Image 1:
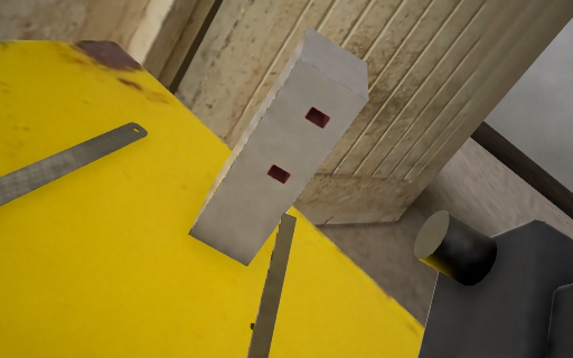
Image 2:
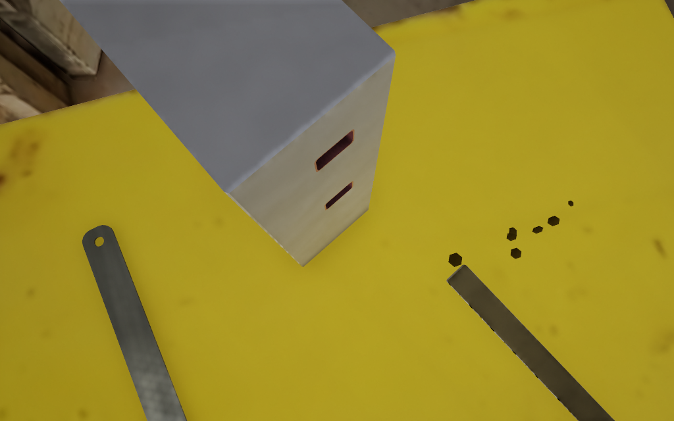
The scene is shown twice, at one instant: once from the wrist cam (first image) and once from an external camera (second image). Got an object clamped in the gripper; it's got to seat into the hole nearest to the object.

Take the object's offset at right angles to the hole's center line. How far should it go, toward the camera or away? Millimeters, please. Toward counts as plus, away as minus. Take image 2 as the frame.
-2 mm

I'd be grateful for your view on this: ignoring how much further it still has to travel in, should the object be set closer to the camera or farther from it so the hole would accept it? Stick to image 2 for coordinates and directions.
farther

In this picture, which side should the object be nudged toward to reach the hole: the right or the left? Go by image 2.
It should be nudged toward the left.

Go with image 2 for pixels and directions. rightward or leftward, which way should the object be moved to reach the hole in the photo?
leftward

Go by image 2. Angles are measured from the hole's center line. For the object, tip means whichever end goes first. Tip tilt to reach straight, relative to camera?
5° away from the camera.

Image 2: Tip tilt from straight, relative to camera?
5° toward the camera.

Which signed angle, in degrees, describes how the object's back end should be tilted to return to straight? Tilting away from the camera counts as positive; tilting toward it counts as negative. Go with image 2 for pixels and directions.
-5°
